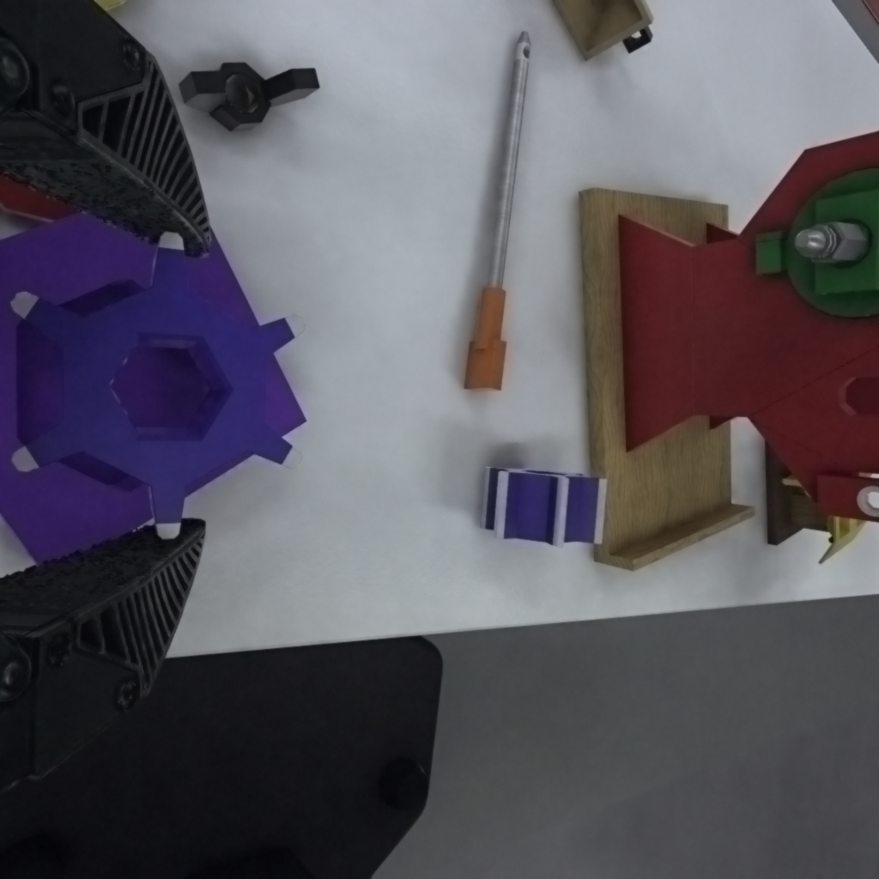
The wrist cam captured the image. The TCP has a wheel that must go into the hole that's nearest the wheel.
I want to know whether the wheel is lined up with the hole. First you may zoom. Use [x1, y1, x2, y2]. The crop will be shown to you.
[0, 100, 430, 530]
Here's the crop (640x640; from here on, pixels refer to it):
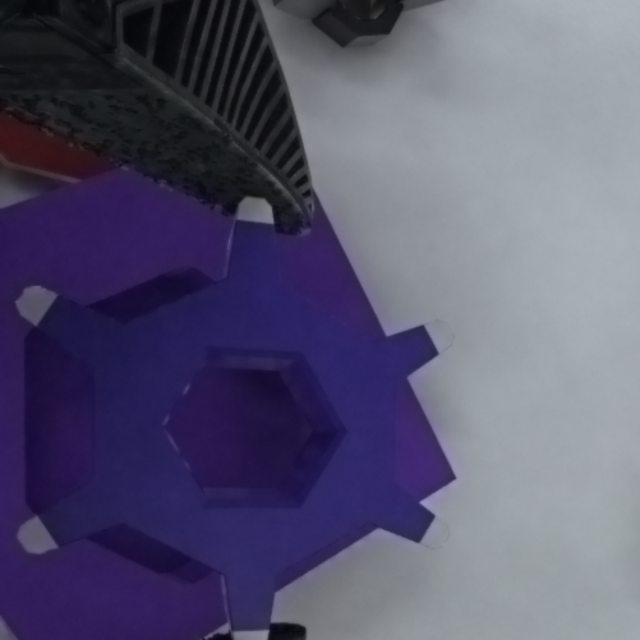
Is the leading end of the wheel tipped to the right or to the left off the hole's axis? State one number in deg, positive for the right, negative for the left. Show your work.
Leading end at (240, 428)
30 mm back along its center line: (250, 428)
If it were straight, that would be at (297, 429)
The difference has a component of 45.4 px to the left
At about 6.14 px/mm, that's 45.4 / 6.14 = 7.4 mm
Its tail end leans asin(7.4 / 30) = 14° that way, so its leading end points to the right
So: 14
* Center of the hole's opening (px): (188, 426)
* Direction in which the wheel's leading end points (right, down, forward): [-0.42, -0.07, 0.90]
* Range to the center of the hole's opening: 26.3 cm
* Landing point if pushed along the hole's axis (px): (162, 426)
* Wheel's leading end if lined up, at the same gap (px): (270, 428)
